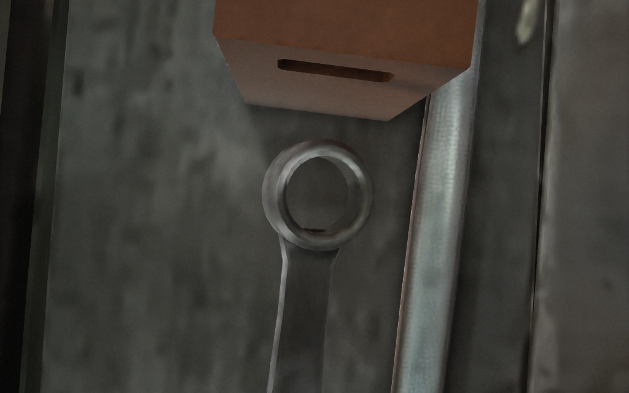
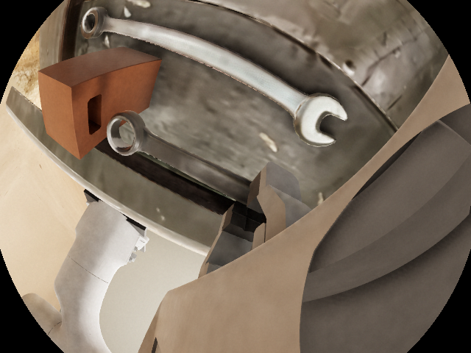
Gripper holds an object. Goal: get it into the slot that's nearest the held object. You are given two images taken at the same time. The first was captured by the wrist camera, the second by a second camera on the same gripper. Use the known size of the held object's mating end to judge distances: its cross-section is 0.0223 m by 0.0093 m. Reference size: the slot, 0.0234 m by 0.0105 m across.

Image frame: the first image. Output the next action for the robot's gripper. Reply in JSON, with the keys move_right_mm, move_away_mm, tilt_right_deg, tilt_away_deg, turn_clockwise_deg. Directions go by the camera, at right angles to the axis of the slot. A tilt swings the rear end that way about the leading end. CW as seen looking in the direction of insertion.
{"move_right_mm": 0.5, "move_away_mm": 0.1, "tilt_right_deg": -1, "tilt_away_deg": 0, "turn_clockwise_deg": -15}
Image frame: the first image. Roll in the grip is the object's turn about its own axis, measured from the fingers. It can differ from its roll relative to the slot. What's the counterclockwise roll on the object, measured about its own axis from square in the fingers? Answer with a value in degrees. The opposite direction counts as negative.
-13
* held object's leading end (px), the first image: [324, 139]
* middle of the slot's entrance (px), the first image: [334, 71]
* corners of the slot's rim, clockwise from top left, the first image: [276, 57], [396, 73], [387, 83], [277, 69]
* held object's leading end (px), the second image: [110, 125]
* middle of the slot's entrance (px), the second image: [94, 115]
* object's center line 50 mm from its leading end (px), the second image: [191, 166]
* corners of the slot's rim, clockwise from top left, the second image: [87, 100], [101, 93], [101, 127], [89, 136]
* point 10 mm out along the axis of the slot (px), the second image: [106, 121]
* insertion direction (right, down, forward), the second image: [-0.87, -0.45, -0.19]
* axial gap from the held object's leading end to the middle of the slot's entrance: 14 mm
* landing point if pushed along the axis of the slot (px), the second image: [94, 116]
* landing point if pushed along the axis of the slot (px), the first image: [332, 70]
